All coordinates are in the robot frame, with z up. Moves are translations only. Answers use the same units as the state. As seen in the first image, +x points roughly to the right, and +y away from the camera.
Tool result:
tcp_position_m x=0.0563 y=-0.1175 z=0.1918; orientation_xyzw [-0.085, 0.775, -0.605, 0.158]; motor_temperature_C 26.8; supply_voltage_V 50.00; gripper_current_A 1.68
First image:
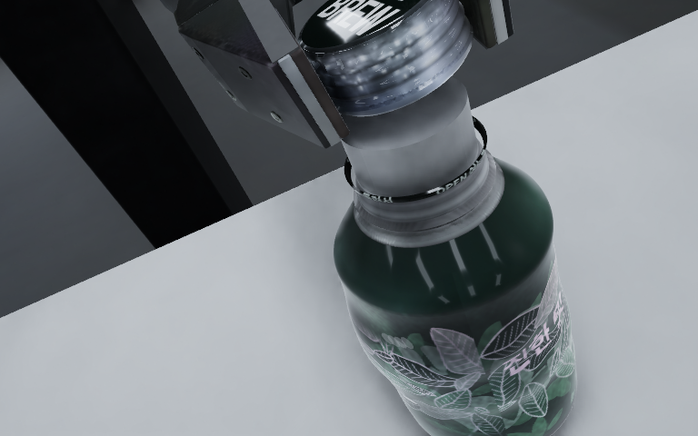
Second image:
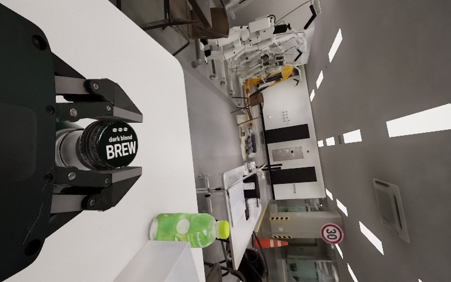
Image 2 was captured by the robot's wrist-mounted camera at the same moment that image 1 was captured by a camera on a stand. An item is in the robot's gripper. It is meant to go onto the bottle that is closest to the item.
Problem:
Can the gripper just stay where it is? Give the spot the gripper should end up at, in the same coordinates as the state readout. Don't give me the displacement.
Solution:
x=0.0563 y=-0.1175 z=0.1918
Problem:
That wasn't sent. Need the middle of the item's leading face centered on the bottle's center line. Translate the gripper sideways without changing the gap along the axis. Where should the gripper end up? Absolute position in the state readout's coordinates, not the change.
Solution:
x=0.0543 y=-0.1204 z=0.1918
